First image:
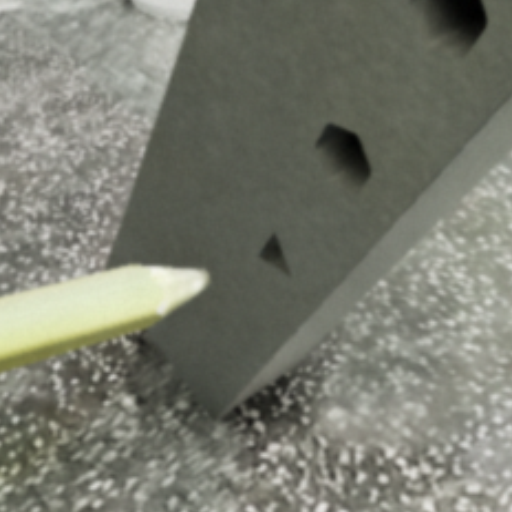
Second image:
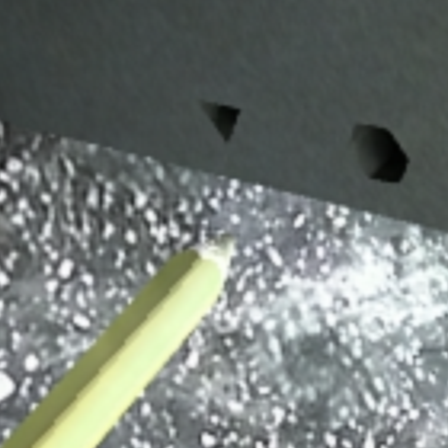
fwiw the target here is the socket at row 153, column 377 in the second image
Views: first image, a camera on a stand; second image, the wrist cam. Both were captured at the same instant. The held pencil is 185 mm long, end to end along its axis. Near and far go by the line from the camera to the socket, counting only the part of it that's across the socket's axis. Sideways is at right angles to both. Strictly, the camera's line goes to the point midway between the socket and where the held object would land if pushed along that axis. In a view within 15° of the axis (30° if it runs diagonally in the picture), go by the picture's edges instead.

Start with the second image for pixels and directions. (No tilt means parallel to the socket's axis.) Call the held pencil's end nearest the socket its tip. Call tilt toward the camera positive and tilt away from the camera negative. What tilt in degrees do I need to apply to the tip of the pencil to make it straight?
+15.4°
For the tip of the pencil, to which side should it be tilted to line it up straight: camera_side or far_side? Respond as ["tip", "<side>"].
["tip", "camera_side"]
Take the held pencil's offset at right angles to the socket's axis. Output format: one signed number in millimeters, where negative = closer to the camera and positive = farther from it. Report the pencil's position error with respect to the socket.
8.6
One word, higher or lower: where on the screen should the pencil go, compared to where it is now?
lower
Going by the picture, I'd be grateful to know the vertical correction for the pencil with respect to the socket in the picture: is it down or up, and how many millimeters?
Down, 6.0 mm
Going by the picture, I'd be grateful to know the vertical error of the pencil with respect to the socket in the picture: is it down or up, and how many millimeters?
Up, 6.0 mm
